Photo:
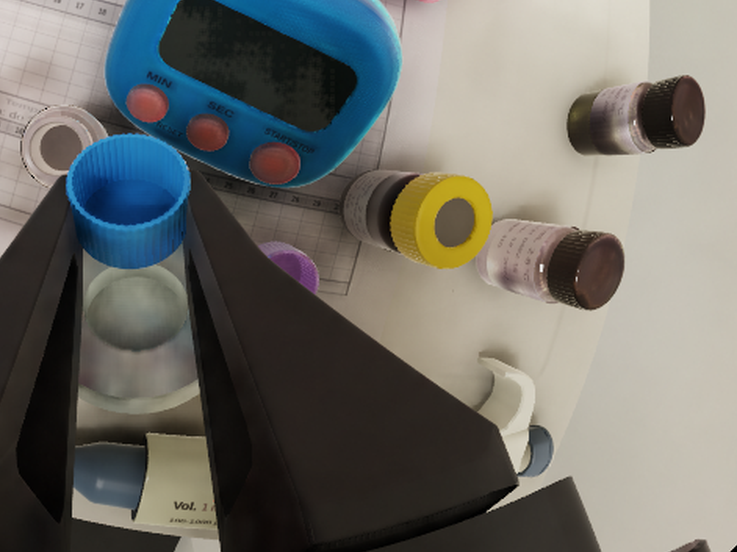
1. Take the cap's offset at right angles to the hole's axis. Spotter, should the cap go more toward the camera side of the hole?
Yes
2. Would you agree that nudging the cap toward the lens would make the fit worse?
No
